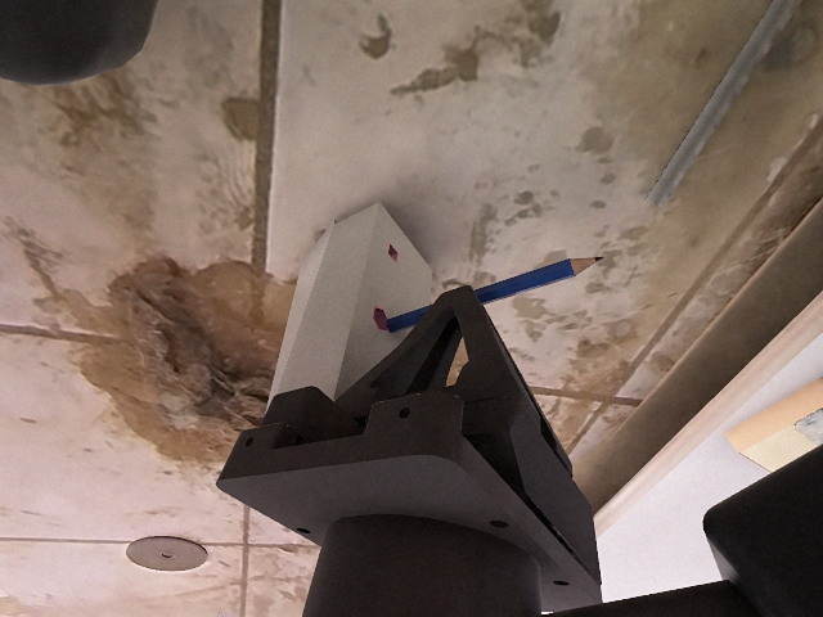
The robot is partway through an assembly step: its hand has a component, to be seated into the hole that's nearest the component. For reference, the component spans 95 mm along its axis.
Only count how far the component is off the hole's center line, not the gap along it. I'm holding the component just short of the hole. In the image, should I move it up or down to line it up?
up

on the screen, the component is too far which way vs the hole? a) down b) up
a

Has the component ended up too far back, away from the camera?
Yes
